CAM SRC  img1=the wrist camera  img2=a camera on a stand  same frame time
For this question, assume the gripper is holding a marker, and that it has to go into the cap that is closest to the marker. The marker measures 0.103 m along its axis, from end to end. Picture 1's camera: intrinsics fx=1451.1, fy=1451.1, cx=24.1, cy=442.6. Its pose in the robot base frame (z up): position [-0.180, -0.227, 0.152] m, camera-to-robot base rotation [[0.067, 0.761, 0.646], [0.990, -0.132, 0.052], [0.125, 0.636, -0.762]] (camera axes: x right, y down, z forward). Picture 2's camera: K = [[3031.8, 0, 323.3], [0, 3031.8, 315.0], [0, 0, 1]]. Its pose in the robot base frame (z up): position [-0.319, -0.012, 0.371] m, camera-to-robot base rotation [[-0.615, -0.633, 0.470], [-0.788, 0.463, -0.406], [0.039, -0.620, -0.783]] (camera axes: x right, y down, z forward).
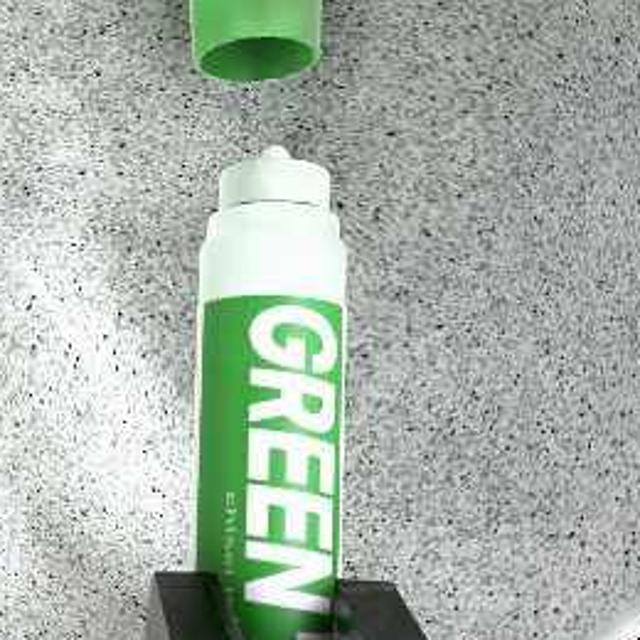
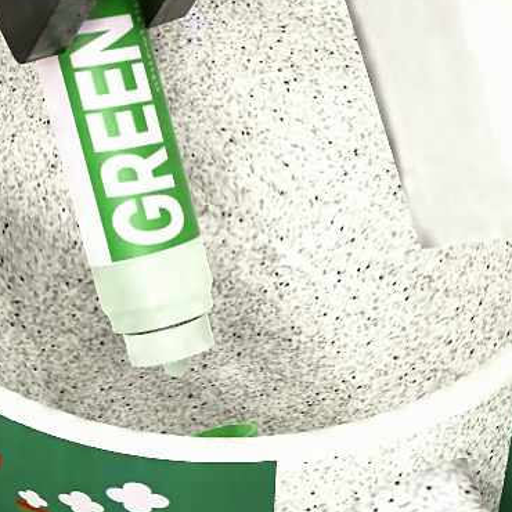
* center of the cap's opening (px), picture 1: [256, 59]
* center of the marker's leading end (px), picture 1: [274, 146]
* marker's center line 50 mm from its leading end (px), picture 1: [264, 546]
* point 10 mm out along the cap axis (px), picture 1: [259, 136]
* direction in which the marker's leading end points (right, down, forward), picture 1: [0.05, -0.99, 0.12]
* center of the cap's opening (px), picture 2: [209, 440]
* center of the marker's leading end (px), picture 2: [179, 376]
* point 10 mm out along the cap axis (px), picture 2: [190, 381]
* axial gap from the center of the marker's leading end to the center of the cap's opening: 11.6 mm
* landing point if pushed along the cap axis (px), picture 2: [200, 445]
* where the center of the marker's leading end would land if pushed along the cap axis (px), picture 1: [272, 58]
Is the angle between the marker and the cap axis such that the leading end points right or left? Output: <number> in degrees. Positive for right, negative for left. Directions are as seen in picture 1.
3
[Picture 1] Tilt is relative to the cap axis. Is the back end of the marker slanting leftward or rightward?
It slants leftward.
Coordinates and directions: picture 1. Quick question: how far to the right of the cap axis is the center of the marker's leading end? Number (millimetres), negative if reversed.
1.9
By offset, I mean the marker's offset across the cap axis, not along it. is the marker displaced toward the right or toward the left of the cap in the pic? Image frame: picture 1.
toward the right
